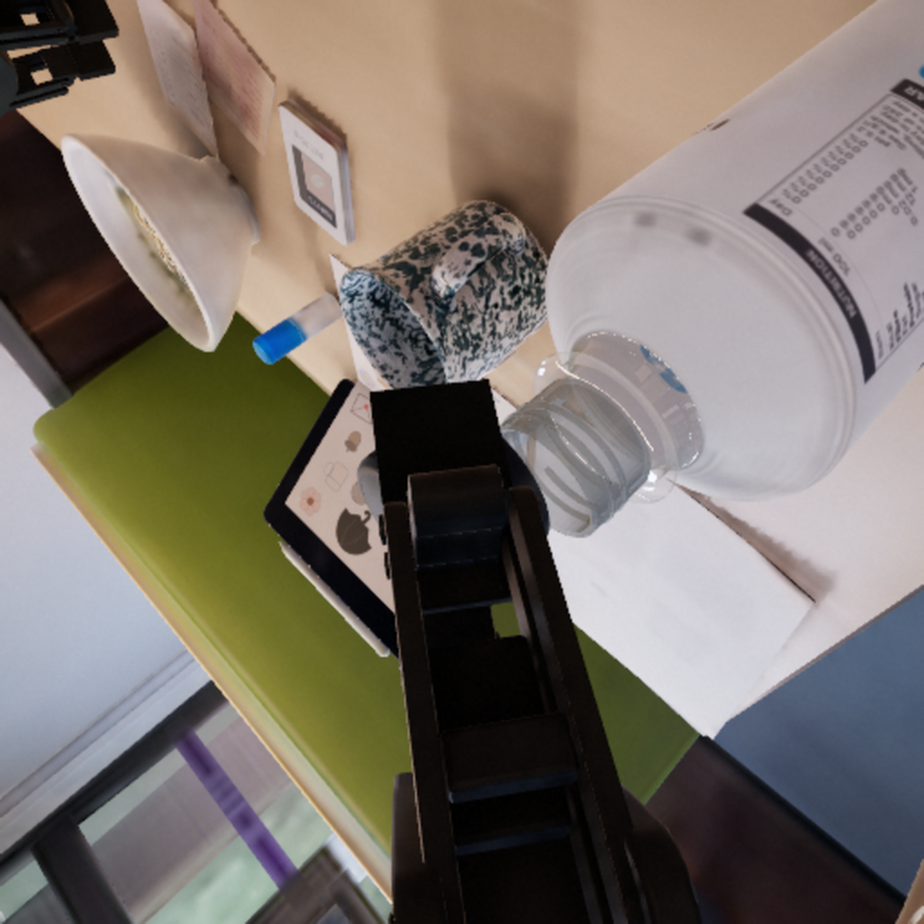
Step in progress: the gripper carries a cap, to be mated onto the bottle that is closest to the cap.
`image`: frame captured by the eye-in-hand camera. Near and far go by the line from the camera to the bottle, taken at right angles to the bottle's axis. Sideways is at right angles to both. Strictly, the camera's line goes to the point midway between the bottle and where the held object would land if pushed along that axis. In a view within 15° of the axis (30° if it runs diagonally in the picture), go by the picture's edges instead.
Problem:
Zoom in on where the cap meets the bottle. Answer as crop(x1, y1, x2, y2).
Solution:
crop(350, 360, 640, 650)
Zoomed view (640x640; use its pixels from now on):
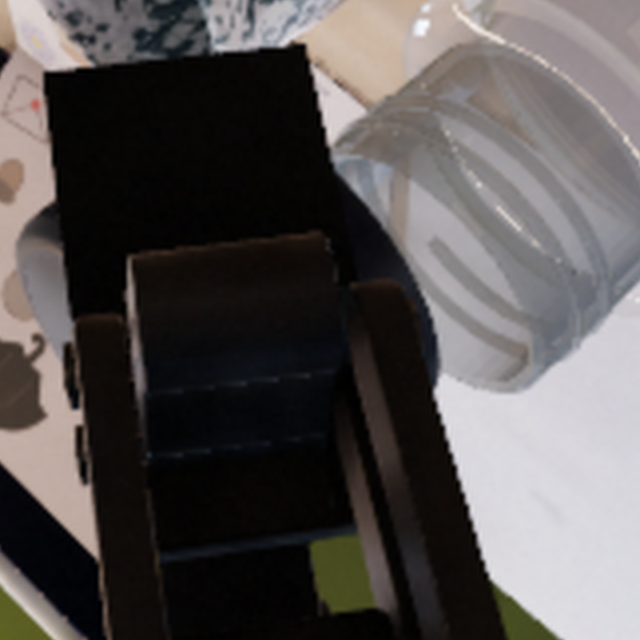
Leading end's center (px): (300, 252)
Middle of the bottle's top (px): (418, 275)
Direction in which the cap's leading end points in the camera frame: [0.72, -0.59, 0.37]
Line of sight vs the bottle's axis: 65°
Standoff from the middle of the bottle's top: 5.1 mm
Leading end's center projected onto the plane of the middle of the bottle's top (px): (344, 214)
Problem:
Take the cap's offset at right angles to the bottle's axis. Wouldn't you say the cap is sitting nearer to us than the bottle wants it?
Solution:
No
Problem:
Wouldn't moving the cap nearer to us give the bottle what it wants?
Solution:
Yes
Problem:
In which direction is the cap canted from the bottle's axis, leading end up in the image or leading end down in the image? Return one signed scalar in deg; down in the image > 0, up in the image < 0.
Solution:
0
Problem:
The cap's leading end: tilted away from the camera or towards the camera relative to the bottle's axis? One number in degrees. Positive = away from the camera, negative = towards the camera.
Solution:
0
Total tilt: 1°
